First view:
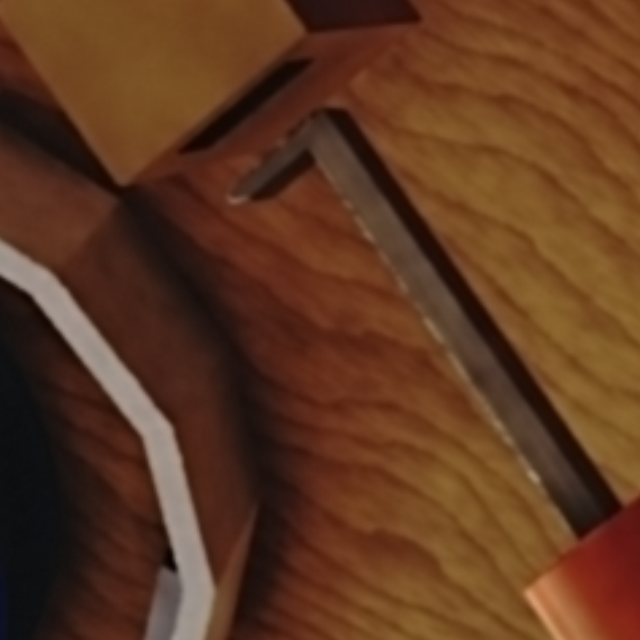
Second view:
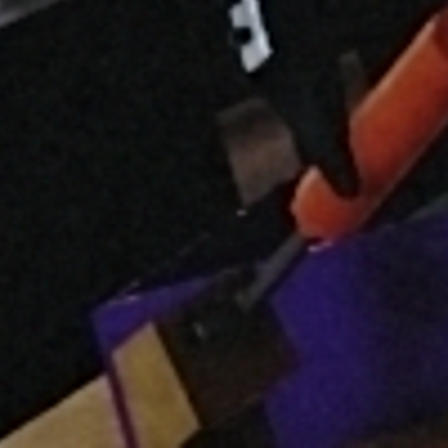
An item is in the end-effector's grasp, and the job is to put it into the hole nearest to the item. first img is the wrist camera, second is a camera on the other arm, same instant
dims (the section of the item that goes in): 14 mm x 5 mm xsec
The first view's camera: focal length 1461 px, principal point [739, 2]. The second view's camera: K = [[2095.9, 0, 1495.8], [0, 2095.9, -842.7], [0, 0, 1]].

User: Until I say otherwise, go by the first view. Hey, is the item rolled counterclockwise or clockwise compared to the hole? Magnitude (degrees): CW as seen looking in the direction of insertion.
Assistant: 3° clockwise
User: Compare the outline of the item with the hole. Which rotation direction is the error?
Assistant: Clockwise
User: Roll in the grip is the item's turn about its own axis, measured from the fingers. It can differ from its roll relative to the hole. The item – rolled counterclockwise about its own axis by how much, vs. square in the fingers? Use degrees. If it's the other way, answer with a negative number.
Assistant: +6
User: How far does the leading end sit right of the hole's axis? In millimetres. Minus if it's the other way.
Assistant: +1
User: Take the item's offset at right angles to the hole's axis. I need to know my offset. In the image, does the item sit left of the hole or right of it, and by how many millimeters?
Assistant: Right of it, 1 mm
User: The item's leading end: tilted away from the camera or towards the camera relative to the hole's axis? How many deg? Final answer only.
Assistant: 8° away
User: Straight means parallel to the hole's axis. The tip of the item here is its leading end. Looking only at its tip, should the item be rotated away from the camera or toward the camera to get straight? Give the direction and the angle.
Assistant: Toward the camera, 8°
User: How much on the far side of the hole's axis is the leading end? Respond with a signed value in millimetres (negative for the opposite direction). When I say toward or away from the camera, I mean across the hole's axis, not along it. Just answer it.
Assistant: +3
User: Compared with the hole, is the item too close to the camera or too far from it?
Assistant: Too far
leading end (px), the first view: [285, 148]
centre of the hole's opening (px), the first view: [246, 105]
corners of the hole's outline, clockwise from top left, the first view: [174, 154], [286, 62], [316, 58], [208, 147]
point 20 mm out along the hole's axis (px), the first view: [360, 263]
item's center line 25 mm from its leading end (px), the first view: [418, 345]
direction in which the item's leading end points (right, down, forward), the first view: [-0.61, -0.76, 0.23]
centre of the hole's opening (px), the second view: [212, 316]
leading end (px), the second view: [224, 320]
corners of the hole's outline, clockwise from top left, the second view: [176, 322], [237, 287], [248, 310], [187, 346]
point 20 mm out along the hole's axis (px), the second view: [248, 286]
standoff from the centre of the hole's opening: 5 mm
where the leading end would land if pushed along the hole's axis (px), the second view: [214, 328]
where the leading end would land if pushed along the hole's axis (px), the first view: [255, 107]
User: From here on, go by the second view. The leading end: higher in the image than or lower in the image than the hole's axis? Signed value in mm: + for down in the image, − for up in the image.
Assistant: +2
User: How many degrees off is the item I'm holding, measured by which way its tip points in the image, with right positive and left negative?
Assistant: 5°
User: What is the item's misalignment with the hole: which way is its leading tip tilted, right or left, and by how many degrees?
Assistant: Right, 5 degrees
